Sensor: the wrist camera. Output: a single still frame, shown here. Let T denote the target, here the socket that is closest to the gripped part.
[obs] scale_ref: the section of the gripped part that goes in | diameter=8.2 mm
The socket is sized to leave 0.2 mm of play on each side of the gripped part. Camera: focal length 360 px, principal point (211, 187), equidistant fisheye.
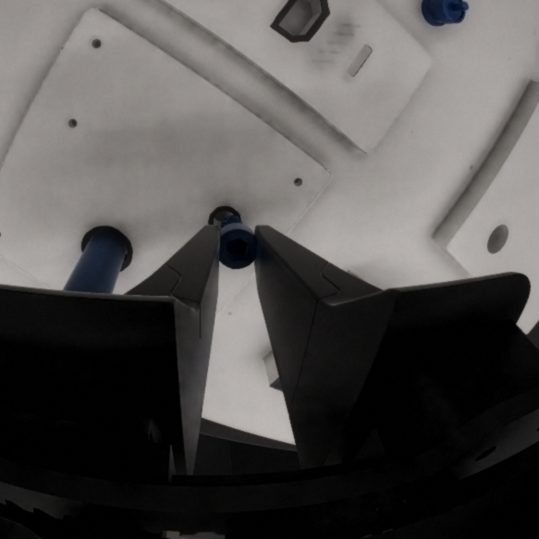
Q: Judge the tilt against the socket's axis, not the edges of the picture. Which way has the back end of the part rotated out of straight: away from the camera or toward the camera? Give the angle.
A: Toward the camera, 10.1°
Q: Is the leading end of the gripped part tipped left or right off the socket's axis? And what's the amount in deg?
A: 0.5 degrees right
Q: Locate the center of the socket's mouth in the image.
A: (224, 221)
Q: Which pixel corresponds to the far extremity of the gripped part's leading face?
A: (233, 236)
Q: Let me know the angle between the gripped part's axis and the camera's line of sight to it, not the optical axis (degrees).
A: 15.1
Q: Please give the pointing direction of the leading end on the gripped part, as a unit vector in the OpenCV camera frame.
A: [0.00, -0.15, 0.99]
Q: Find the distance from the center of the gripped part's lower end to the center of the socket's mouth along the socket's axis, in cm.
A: 0.49
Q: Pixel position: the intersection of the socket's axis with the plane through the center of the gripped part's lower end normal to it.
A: (225, 226)
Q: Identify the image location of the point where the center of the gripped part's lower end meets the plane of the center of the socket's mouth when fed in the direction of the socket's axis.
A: (230, 220)
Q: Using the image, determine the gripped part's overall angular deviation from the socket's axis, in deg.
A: 10.1
